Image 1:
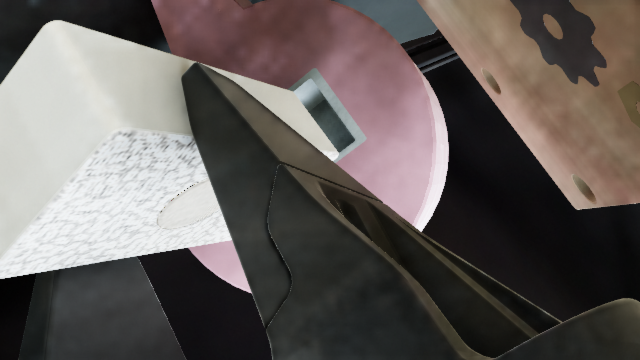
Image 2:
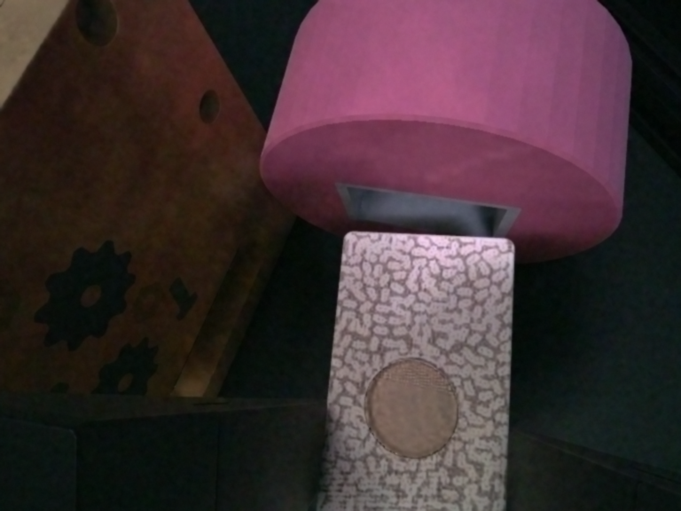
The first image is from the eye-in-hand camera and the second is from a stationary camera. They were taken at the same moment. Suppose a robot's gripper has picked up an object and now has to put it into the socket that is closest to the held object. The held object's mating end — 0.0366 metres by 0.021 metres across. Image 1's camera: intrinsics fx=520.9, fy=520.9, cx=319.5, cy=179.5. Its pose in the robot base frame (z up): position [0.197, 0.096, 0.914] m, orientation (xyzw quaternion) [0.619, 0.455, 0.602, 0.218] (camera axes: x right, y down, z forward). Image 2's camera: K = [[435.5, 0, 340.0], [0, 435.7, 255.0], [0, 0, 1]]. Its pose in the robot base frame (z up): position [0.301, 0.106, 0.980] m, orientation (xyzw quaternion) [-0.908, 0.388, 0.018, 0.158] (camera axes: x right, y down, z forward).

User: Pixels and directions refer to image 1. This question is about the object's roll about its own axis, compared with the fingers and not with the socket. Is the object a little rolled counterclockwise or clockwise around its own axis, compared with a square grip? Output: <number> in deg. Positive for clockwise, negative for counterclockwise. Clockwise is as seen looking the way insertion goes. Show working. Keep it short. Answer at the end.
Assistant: Across its leading end, its midline runs from [250, 136] to [291, 198]
Square in the fingers, that would run from [250, 135] to [290, 199]
So it's rolled about 1° counterclockwise
So: -1
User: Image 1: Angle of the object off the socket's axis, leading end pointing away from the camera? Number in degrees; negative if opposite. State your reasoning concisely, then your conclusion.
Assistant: Leading end at [270, 166]
50 mm back along its center line: [121, 159]
If it were straight, that would be at [150, 162]
The difference has a component of 30.7 px away from the camera
At about 4.73 px/mm, that's 30.7 / 4.73 = 6.5 mm
Its rear end leans asin(6.5 / 50) = 7° that way, so its leading end points toward the camera
So: -7
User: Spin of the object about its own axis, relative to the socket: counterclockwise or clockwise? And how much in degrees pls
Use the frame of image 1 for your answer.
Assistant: 3 degrees counterclockwise
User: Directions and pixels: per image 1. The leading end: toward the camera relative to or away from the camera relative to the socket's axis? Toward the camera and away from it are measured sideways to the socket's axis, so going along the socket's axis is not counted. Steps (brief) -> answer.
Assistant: Image 1: leading end at [270, 166], socket at [281, 148]
Image 2: leading end at [427, 244], socket at [423, 214]
Let g be the gap along the axis, d the offset away from image 1's camera, and s the offset downward in image 1
s ≈ 5.1 mm
In image 1 it looks 2.4 mm out along the axis: 0.4 g + 0.92 d - 0.04 s = 2.4
In image 2 it looks 6.7 mm out along the axis: 0.93 g + 0.22 d - 0.28 s = 6.7
Solving: g = 9.0 mm, d = -1.1 mm
So: Toward
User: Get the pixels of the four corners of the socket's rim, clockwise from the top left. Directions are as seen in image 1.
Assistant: [214, 156], [311, 76], [355, 140], [252, 217]
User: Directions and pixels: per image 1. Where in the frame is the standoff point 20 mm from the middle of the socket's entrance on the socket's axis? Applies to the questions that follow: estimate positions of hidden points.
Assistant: [249, 145]
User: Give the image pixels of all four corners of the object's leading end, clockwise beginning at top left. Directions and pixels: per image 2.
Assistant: [345, 229], [516, 238], [501, 257], [360, 248]
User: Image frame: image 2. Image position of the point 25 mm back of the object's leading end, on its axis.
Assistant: [420, 350]
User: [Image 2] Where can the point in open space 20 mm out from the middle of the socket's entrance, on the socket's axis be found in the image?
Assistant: [409, 290]
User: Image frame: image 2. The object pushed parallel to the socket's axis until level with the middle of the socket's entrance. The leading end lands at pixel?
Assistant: [434, 209]
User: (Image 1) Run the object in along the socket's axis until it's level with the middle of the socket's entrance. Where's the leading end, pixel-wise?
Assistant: [283, 167]
